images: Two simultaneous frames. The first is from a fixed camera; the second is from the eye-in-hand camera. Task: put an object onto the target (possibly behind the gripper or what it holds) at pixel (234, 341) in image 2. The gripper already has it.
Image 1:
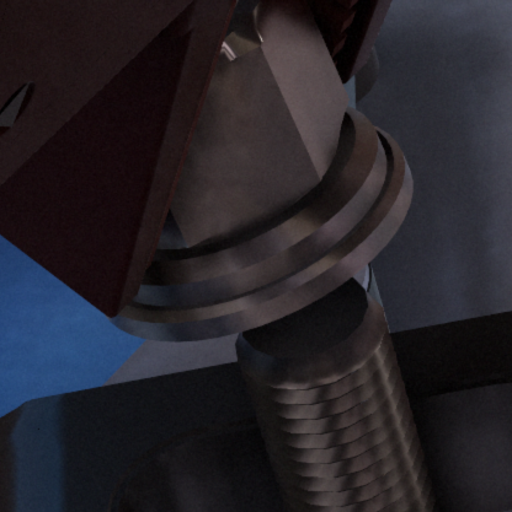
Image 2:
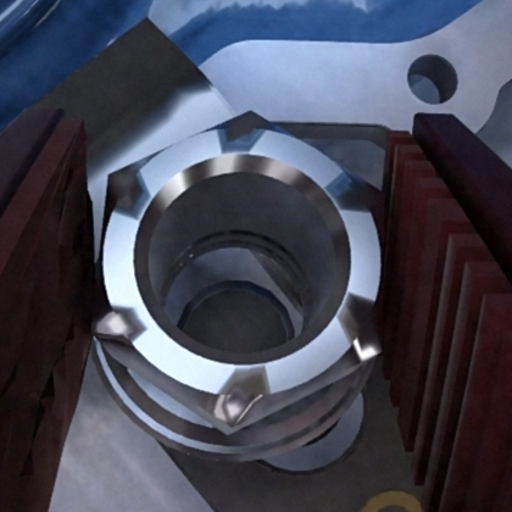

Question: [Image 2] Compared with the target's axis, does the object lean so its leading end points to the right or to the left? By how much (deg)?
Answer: left, 2°
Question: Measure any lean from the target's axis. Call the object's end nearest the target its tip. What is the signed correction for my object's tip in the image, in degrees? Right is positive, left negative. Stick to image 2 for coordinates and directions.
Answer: 2°
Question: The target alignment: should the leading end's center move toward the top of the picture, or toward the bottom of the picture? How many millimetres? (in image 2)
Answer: down, 3.4 mm
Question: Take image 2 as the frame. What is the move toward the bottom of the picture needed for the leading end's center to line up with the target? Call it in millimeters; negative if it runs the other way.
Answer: 3.4
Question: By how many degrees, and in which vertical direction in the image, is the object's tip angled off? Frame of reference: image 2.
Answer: 12° down
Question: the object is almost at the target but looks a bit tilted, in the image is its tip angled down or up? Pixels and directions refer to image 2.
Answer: its tip is angled down.
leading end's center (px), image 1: (254, 236)
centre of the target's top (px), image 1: (303, 312)
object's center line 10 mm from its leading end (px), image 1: (214, 150)
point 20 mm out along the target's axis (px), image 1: (256, 154)
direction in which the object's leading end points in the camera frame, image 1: [0.33, 0.75, 0.58]
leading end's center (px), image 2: (234, 314)
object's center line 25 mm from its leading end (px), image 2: (242, 256)
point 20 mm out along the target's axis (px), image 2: (234, 352)
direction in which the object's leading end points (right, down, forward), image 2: [-0.01, 0.26, 0.97]
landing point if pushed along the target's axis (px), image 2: (234, 312)
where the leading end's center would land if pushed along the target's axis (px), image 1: (275, 304)
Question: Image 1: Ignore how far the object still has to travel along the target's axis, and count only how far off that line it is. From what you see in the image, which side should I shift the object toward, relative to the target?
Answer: The right
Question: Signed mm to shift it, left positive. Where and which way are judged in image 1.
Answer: -2.4 mm
